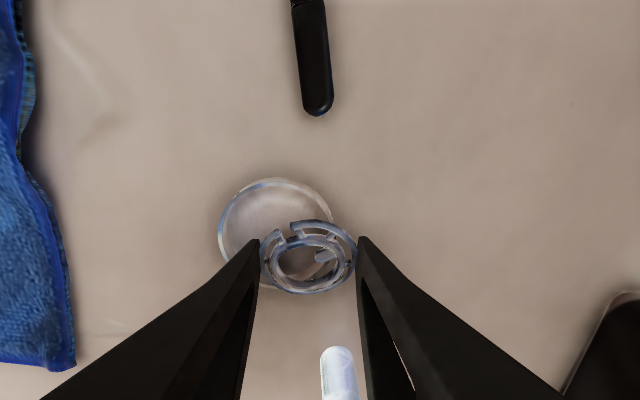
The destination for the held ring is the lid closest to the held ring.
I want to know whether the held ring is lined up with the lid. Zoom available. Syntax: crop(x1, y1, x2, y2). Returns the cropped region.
crop(190, 90, 490, 390)
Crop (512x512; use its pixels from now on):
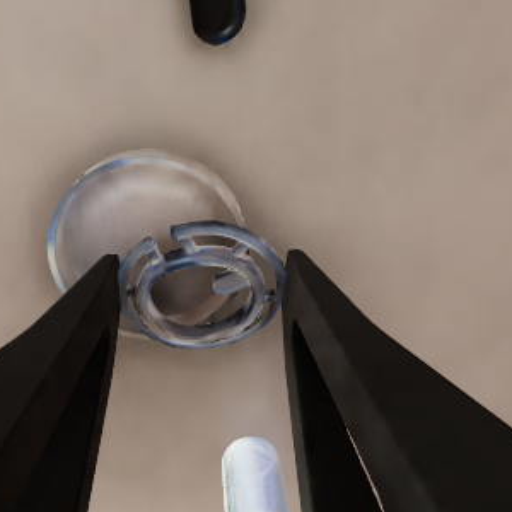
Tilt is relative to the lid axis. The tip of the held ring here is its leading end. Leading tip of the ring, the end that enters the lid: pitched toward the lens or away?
Toward the lens
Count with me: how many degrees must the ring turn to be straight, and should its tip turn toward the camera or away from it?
16 degrees, away from the camera.
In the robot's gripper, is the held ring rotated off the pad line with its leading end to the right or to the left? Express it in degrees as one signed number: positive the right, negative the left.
0
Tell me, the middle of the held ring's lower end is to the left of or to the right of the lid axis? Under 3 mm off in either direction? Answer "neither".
Right
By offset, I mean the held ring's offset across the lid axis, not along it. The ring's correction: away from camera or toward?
Toward the camera.
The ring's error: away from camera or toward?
Away from the camera.
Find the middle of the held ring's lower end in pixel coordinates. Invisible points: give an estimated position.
(198, 286)
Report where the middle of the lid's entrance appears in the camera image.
(148, 254)
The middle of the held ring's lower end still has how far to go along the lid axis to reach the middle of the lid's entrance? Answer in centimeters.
0.72 cm
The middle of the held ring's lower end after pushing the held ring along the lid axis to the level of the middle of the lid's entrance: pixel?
(199, 271)
